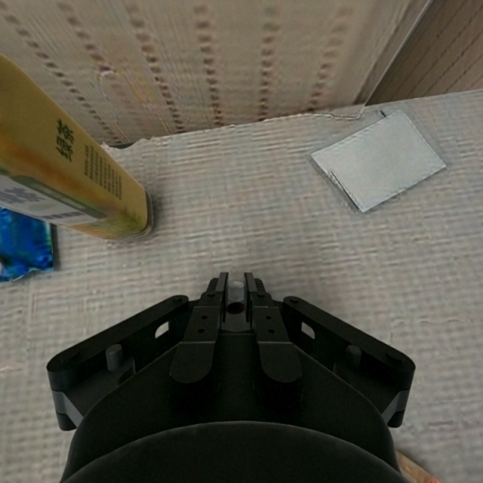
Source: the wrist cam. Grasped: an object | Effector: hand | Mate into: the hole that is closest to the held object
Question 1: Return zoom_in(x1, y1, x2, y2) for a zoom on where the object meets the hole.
zoom_in(170, 260, 270, 360)
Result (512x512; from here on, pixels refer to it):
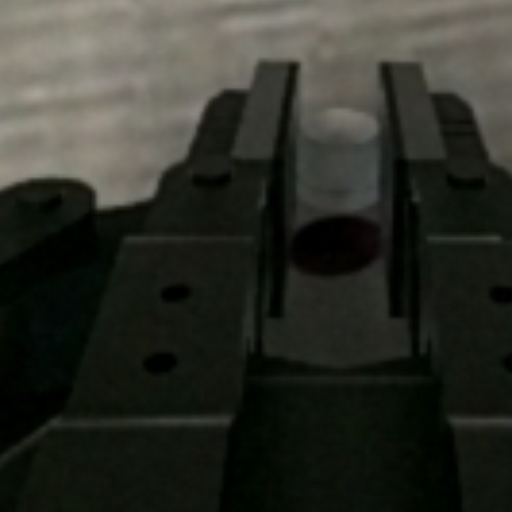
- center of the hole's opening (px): (335, 244)
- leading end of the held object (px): (338, 187)
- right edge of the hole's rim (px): (381, 237)
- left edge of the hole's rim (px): (287, 250)
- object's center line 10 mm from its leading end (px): (340, 129)
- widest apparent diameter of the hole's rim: 95 px
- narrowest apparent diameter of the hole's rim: 55 px
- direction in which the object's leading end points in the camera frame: [-0.03, 0.97, 0.25]
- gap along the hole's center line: 10 mm
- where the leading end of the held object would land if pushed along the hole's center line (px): (345, 240)

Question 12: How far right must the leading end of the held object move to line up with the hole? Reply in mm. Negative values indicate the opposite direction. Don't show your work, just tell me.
-2

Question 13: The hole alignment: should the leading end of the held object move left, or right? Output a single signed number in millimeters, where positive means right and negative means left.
-2

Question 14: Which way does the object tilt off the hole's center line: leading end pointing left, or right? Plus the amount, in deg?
left, 7 deg

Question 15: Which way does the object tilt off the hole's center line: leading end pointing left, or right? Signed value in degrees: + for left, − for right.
7
